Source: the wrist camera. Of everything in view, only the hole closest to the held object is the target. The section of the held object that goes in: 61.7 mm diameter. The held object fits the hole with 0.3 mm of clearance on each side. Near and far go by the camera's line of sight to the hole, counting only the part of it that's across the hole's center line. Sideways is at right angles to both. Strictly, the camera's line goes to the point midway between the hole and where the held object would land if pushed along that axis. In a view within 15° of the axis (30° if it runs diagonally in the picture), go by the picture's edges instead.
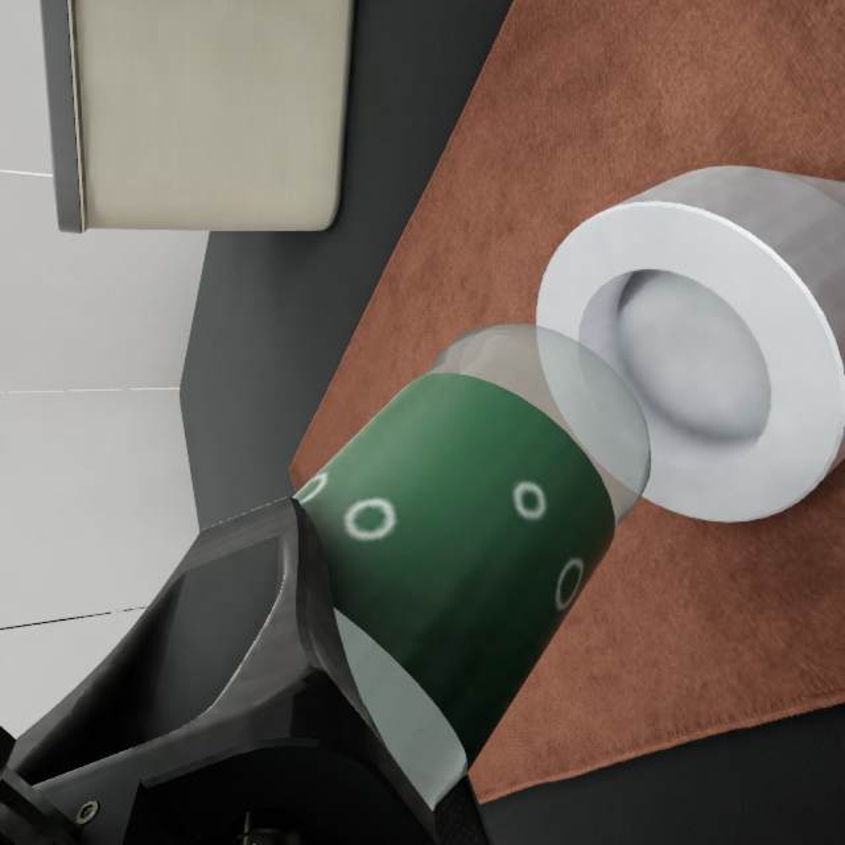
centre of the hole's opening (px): (664, 373)
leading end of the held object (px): (547, 413)
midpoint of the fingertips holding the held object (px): (329, 645)
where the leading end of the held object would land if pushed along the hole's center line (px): (641, 351)
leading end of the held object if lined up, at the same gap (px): (571, 438)
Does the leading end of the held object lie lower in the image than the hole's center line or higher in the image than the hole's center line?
higher
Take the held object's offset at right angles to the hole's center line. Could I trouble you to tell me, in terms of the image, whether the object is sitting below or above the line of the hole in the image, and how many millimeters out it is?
Above, 8.9 mm
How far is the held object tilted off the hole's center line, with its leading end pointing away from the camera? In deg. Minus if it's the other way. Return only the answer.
+1
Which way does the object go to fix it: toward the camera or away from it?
Toward the camera, 2.1 mm.
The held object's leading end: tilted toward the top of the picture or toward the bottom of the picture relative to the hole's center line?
up
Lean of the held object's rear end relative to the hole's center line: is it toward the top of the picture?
no
